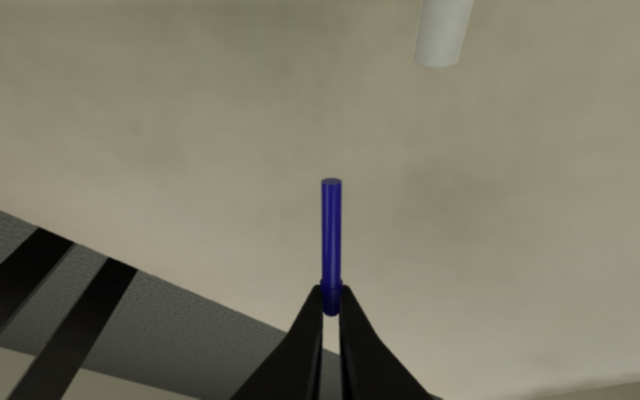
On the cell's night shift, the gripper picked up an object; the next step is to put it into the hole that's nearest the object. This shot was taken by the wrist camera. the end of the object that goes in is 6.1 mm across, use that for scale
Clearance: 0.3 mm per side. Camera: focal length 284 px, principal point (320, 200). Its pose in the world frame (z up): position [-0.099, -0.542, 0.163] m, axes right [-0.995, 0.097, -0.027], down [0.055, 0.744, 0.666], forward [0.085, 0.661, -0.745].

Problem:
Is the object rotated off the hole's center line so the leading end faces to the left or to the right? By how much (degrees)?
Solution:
left, 2°
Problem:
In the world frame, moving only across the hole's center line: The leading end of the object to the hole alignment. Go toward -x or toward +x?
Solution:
-x
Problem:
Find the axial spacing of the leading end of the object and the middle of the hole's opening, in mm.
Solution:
34 mm
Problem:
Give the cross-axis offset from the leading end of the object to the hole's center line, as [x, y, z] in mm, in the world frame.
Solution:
[-19.8, 1.1, 7.1]
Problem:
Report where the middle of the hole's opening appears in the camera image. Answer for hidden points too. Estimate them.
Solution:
(434, 60)
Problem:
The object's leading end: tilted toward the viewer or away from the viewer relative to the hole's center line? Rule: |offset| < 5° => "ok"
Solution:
away
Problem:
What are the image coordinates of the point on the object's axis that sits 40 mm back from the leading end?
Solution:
(331, 290)
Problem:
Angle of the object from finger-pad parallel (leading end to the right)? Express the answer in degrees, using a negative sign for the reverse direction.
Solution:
-1
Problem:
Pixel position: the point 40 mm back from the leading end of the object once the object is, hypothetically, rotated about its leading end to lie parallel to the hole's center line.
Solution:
(332, 264)
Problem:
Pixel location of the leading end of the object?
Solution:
(331, 181)
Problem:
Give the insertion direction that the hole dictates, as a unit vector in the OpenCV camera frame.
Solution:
[-0.04, -0.75, -0.66]
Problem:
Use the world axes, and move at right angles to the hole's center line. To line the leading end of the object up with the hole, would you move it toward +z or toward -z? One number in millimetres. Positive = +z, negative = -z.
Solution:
7
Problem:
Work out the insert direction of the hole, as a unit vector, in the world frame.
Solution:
[-0.06, -1.00, -0.01]
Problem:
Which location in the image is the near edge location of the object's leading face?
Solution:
(329, 184)
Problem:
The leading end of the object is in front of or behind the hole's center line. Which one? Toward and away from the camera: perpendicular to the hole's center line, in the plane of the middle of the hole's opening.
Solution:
behind
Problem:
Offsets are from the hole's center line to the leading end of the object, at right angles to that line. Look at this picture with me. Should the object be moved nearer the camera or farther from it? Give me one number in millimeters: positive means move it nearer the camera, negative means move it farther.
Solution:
+4 mm
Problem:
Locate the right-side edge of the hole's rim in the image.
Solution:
(453, 60)
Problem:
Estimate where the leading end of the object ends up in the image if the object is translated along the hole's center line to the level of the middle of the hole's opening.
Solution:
(329, 53)
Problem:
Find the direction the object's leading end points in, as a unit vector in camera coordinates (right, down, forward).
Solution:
[-0.02, -0.92, -0.40]
